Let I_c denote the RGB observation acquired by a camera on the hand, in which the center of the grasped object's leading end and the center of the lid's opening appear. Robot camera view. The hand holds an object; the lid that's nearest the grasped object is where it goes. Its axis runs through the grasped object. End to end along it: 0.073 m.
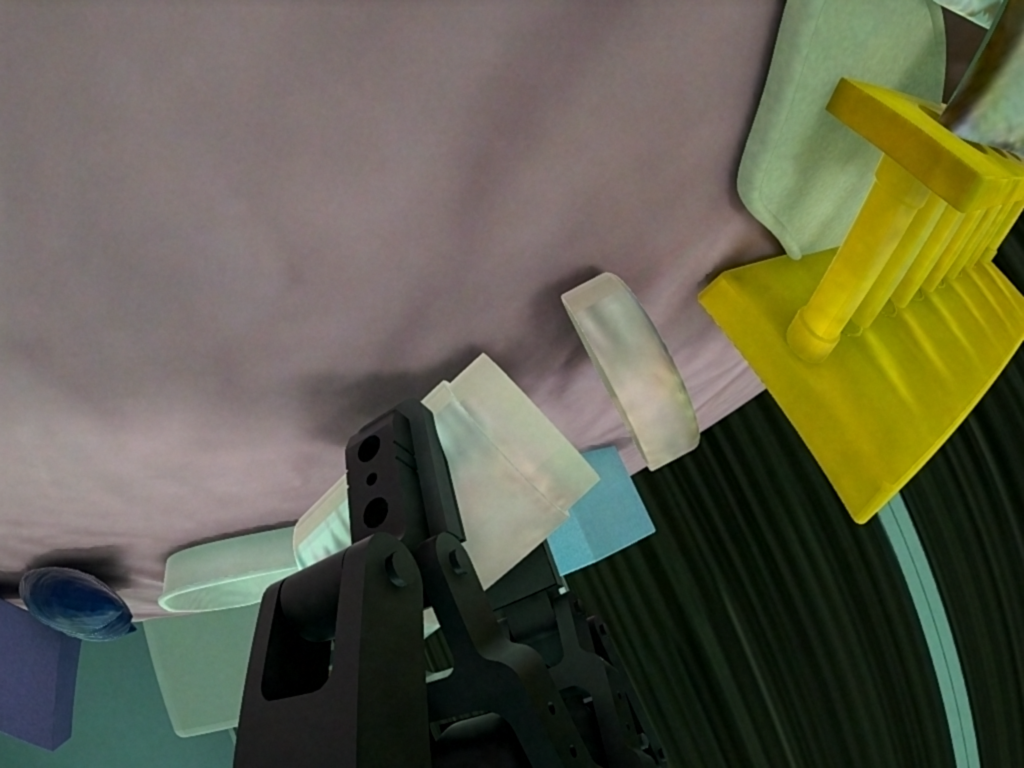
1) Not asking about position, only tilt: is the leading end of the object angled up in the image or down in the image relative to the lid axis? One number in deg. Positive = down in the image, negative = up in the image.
-16
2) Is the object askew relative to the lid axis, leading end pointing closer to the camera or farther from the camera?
farther
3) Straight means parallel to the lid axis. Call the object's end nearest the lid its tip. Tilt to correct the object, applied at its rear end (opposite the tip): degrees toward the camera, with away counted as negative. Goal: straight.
-9°
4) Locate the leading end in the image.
[541, 416]
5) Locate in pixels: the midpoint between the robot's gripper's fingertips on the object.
[453, 477]
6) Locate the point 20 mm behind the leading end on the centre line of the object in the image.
[487, 466]
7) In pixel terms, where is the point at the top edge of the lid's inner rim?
[563, 302]
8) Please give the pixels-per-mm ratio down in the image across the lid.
3.9
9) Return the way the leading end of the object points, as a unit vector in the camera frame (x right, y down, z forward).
[0.73, -0.68, 0.03]
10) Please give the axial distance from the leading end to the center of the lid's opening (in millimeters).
19.4
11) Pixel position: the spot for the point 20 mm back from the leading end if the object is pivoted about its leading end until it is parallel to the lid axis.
[477, 448]
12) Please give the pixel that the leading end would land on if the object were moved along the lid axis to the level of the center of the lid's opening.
[605, 383]
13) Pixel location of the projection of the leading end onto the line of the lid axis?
[539, 417]
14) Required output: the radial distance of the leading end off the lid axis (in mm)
5.8
